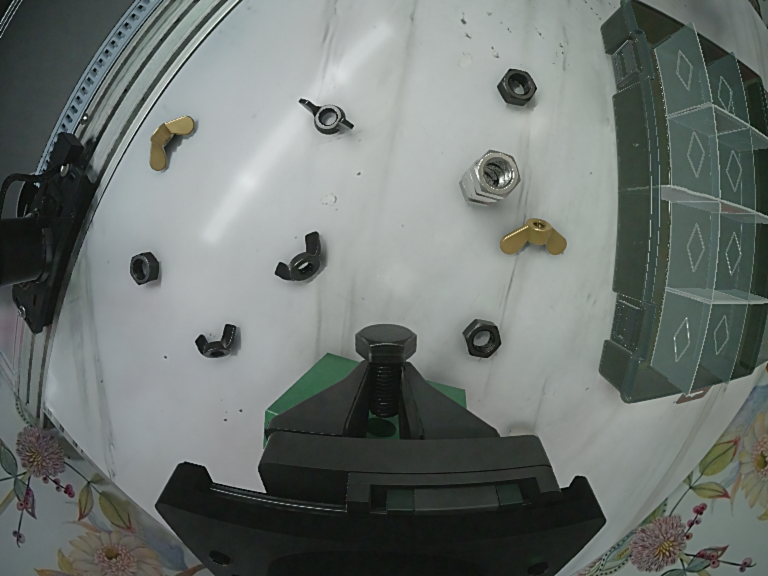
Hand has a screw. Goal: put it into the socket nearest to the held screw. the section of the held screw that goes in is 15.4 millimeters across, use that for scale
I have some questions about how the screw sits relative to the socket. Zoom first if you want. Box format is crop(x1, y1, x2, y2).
crop(290, 270, 490, 470)
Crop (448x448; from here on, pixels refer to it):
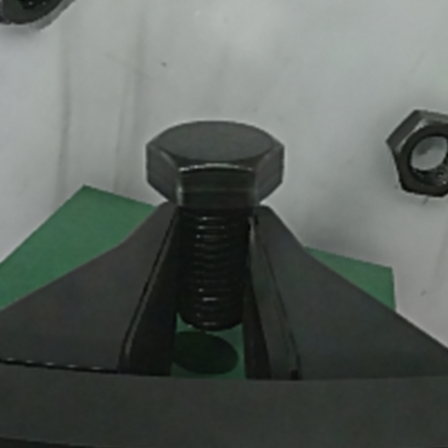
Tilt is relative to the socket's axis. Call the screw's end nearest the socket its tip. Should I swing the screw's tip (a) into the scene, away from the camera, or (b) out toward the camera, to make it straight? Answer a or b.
b
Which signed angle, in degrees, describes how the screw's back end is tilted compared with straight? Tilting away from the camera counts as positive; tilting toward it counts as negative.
-4°
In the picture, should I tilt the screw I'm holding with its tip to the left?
Yes
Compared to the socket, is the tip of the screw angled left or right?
Right.
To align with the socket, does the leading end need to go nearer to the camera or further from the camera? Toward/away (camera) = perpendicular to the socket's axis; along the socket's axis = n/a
Further
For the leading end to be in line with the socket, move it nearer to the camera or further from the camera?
Further
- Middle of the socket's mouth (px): (201, 352)
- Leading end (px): (213, 314)
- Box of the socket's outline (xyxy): [164, 330, 238, 374]
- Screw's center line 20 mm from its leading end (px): (215, 231)
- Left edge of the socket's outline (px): (164, 342)
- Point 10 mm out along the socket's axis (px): (211, 315)
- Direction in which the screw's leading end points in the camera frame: [-0.01, 0.97, 0.23]
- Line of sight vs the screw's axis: 56°
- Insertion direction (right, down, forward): [-0.21, 0.96, 0.18]
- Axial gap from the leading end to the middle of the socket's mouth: 11.7 mm
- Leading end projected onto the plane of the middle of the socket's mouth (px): (202, 358)
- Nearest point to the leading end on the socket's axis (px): (213, 308)
